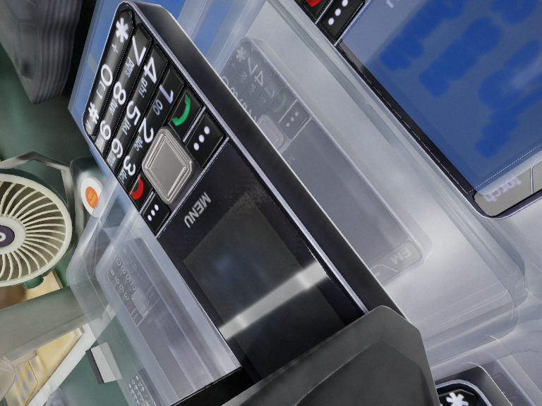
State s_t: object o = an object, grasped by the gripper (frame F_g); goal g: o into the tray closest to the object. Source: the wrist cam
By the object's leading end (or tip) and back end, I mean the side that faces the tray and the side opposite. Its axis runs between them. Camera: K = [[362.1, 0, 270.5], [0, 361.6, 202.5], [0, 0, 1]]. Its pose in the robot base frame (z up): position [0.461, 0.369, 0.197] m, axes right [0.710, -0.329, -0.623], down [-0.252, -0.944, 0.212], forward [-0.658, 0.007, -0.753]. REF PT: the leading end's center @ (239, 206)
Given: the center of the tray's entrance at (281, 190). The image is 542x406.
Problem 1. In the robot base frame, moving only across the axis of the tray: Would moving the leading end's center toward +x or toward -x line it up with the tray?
-x
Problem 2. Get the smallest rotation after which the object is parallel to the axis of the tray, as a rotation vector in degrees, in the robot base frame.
[-4, -1, 0]
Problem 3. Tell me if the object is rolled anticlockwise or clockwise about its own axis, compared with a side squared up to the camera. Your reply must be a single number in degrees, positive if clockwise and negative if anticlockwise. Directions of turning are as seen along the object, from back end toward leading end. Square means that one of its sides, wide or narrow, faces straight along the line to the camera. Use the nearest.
-17
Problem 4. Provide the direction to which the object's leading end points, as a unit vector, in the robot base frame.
[-0.01, 0.08, -1.00]
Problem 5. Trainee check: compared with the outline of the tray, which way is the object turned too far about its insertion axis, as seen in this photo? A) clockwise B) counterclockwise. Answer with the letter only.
A
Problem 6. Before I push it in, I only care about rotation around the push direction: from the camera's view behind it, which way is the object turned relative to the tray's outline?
Clockwise
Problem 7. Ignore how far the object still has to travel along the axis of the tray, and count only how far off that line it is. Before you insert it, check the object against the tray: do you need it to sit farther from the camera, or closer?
Farther
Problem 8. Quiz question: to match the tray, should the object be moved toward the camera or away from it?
Away from it
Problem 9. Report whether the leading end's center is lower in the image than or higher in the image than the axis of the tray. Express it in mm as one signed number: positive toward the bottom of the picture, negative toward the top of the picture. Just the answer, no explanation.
0.9
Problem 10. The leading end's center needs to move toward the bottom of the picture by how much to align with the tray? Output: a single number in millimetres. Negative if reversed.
-0.9
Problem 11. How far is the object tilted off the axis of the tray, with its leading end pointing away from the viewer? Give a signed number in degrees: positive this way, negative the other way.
1
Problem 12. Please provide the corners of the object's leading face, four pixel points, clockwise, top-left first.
(166, 3), (431, 343), (304, 389), (118, 120)
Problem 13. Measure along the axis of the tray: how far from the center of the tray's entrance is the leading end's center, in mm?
25.6 mm
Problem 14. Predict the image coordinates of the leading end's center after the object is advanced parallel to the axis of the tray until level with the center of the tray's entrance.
(288, 191)
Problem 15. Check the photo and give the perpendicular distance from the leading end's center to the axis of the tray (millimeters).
3.4
